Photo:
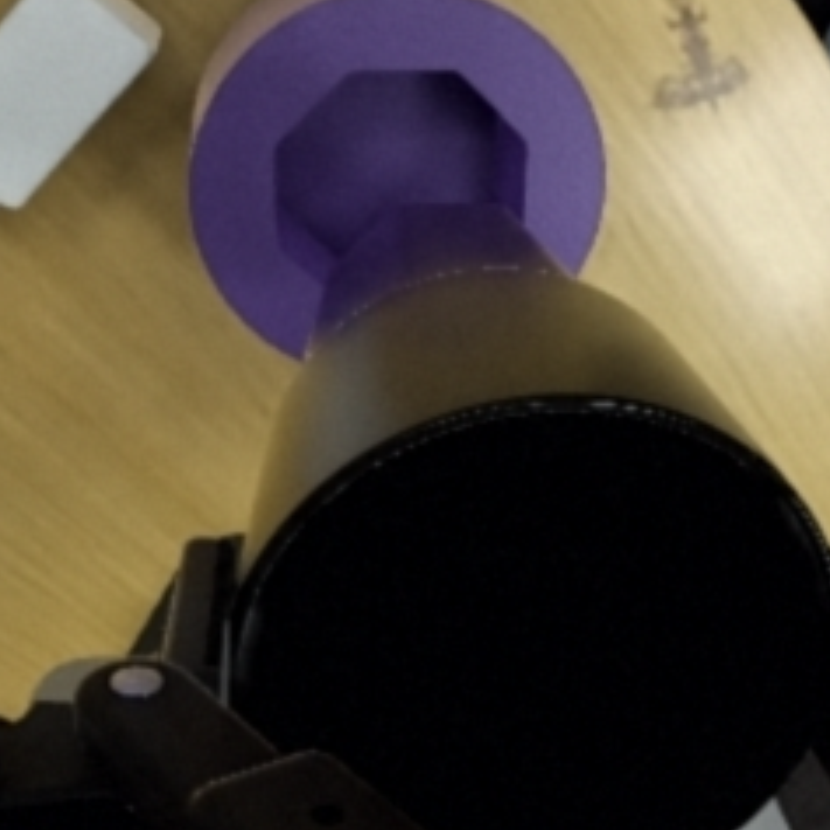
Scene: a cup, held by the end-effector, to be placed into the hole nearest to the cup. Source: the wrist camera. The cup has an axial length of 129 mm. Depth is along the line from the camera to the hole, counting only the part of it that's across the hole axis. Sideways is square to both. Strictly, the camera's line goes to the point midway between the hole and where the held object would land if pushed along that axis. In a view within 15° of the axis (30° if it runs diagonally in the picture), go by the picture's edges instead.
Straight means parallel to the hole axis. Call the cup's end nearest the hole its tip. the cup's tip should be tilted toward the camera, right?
yes

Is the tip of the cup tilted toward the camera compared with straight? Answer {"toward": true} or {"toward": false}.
{"toward": false}

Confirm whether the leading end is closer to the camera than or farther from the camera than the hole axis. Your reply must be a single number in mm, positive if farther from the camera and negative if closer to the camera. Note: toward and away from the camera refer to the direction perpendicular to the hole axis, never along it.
+12.2

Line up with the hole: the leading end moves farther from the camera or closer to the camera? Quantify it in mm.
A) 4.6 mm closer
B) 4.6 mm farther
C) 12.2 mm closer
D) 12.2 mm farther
C

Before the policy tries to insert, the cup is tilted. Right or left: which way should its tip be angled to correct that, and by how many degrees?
Left, 2 degrees

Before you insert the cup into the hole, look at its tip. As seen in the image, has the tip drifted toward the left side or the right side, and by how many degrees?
The right side, 2 degrees
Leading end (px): (447,319)
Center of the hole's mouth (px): (401,193)
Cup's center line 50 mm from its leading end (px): (473,417)
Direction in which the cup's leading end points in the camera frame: [0.02, -0.45, 0.89]
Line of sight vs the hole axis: 19°
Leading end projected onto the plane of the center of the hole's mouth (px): (414,239)
